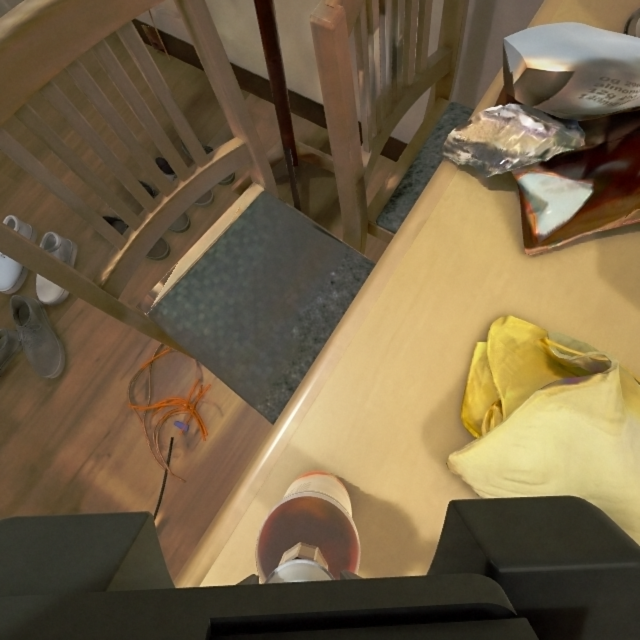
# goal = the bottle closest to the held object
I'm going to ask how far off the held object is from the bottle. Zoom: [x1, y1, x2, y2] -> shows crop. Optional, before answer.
[200, 450, 390, 640]
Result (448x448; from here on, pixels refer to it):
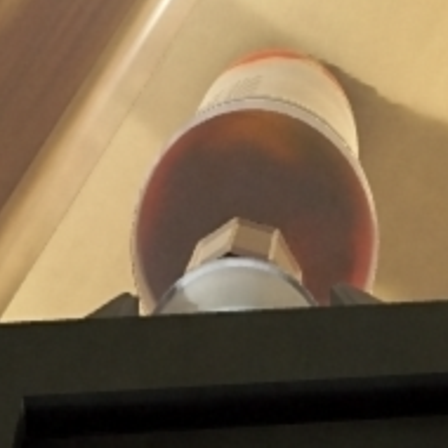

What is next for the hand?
Tilt the held object's back end 5° left and 3° farther from the camera, pivoting on its leading end. Move the held object 2.3 mm left and 7.4 mm farther from the camera. Then push it straight on.

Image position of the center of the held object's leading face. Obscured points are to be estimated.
[235, 371]

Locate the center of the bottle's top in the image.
[235, 315]

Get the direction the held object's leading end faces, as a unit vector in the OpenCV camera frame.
[-0.05, 0.32, 0.95]

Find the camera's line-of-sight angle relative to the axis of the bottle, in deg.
19°

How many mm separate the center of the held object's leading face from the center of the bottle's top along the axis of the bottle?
42.9 mm

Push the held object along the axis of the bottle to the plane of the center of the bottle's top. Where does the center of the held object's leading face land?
[255, 278]
